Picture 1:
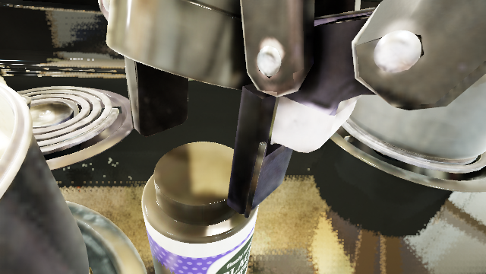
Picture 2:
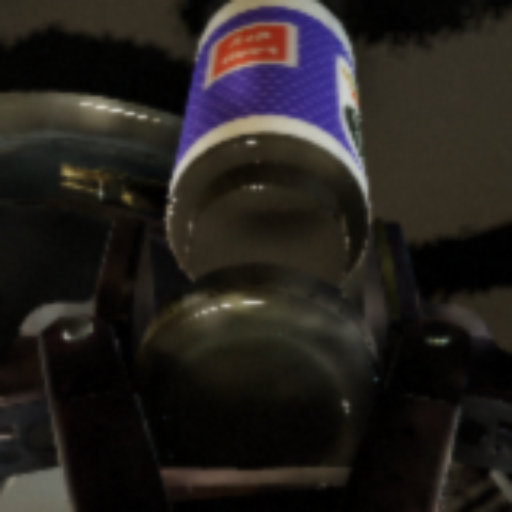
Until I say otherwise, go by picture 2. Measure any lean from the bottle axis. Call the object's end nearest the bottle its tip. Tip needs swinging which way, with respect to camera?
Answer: Toward the camera.
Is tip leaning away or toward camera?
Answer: away
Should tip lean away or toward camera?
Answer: toward
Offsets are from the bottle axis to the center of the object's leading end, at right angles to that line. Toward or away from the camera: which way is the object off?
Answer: Away from the camera
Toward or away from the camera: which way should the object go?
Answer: Toward the camera
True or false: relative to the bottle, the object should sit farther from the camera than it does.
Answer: False
